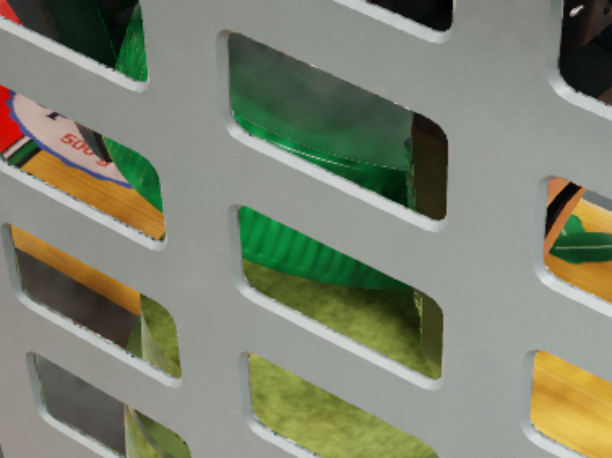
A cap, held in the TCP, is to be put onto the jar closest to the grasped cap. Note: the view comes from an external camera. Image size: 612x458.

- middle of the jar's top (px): x=318, y=285
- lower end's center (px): x=303, y=168
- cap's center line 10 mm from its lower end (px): x=322, y=116
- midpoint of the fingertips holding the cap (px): x=290, y=250
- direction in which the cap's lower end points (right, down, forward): [-0.34, 0.83, 0.44]
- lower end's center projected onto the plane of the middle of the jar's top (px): x=301, y=275

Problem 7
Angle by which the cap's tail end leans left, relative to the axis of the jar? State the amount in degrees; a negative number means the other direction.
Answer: -16

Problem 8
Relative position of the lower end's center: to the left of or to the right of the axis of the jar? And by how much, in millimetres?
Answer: 3.0 mm left

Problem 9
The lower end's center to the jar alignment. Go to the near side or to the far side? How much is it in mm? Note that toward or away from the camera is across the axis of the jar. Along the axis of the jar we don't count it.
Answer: 2.5 mm to the near side

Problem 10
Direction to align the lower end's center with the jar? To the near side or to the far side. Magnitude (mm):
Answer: 2.5 mm to the near side

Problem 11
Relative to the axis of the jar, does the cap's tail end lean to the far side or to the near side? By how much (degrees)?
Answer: 10° to the far side

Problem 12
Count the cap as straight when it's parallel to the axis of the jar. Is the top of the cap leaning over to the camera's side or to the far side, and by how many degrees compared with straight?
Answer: To the far side, 10 degrees.
